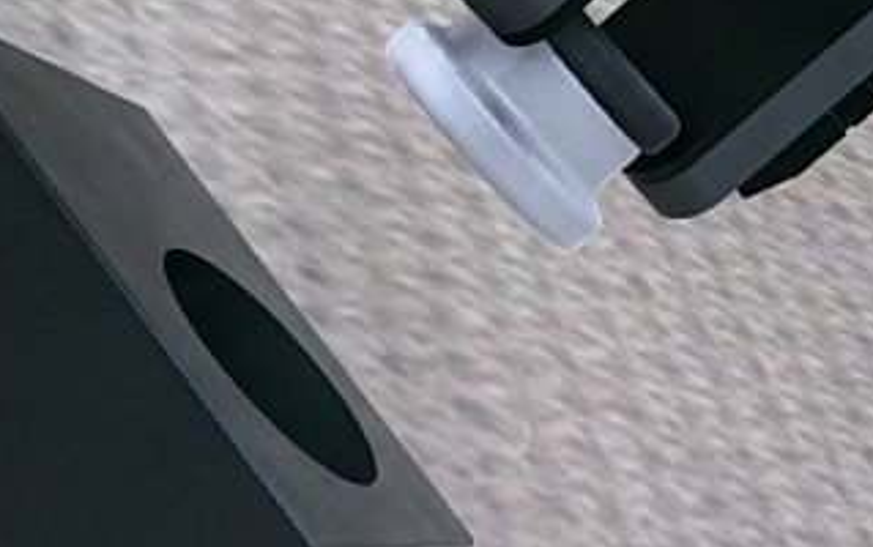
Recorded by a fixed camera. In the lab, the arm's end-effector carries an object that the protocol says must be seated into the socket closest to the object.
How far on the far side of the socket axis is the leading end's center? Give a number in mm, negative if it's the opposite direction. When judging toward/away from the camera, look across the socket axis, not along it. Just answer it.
1
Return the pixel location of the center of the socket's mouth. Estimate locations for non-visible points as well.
x=273, y=366
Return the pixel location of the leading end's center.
x=475, y=153
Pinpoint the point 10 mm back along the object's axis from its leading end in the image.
x=565, y=71
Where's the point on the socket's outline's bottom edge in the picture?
x=375, y=480
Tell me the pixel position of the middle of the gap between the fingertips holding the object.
x=601, y=8
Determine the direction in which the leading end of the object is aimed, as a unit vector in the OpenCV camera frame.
[-0.75, 0.65, 0.14]
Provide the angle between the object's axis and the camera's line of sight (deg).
85
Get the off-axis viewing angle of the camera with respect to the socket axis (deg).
76
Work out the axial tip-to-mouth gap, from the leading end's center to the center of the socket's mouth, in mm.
24
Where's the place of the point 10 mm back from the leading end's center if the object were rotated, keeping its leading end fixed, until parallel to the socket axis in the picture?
x=567, y=74
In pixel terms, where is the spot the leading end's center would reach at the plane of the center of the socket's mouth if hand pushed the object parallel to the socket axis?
x=258, y=342
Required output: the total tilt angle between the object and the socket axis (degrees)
1
